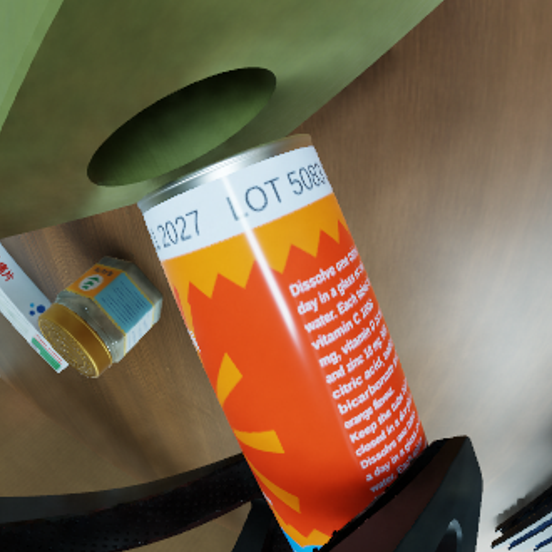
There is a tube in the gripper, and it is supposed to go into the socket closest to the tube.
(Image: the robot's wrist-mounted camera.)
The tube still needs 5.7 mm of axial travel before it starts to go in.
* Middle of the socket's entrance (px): (185, 134)
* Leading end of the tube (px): (224, 171)
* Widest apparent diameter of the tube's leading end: 186 px
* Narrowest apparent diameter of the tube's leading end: 22 px
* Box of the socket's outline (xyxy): [87, 67, 275, 186]
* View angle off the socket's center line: 72 degrees
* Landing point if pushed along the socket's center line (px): (206, 140)
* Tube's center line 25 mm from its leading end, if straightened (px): (308, 314)

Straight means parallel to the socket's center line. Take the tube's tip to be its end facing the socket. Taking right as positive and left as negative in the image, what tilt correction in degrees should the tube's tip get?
-8°

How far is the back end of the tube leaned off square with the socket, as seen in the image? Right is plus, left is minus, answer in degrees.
-8°

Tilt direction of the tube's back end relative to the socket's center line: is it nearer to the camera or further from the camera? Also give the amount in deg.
5 degrees further

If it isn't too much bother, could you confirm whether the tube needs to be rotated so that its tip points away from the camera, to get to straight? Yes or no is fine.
Yes

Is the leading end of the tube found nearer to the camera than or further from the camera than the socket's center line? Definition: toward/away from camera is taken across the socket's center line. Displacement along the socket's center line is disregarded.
Further

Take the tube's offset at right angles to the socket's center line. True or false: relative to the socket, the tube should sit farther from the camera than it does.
False

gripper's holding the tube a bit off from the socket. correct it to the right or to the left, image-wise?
to the left

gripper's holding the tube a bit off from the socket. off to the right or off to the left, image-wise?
to the right
